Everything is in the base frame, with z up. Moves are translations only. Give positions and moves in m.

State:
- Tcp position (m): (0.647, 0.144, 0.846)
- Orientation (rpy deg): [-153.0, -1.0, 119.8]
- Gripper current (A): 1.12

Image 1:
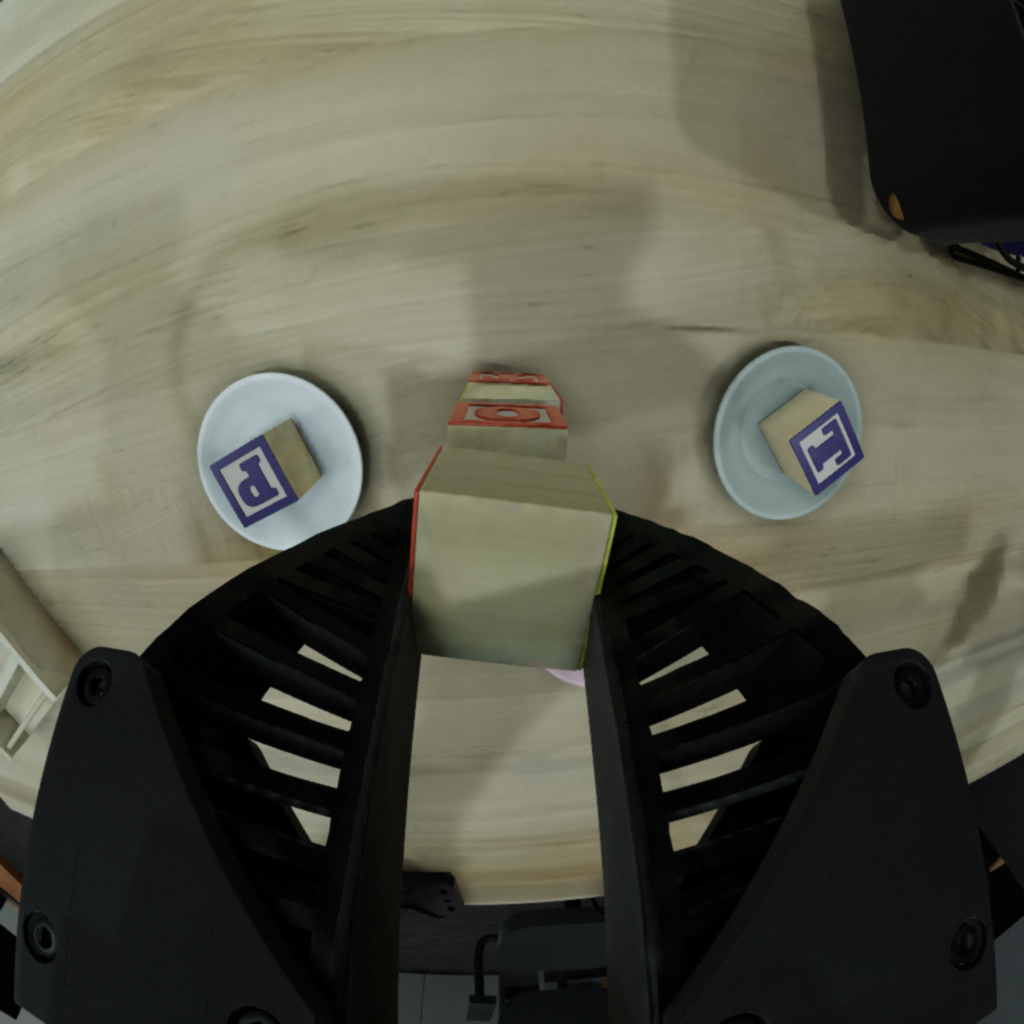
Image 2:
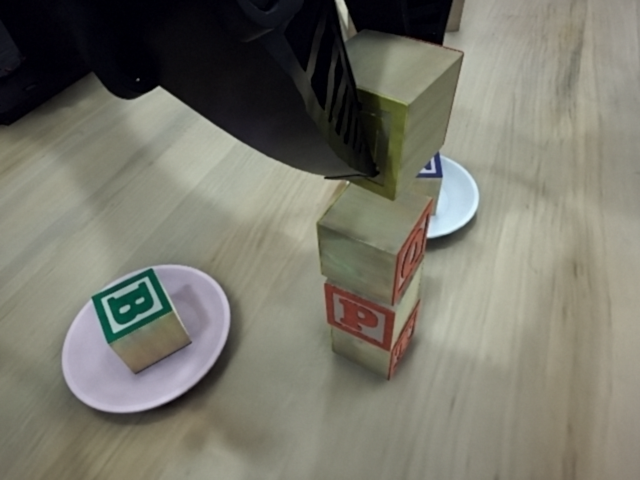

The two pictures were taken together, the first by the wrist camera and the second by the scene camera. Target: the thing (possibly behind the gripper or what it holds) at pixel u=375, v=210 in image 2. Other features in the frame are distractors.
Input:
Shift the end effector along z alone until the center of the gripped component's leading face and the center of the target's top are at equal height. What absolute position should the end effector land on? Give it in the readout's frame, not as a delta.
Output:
(0.647, 0.144, 0.823)
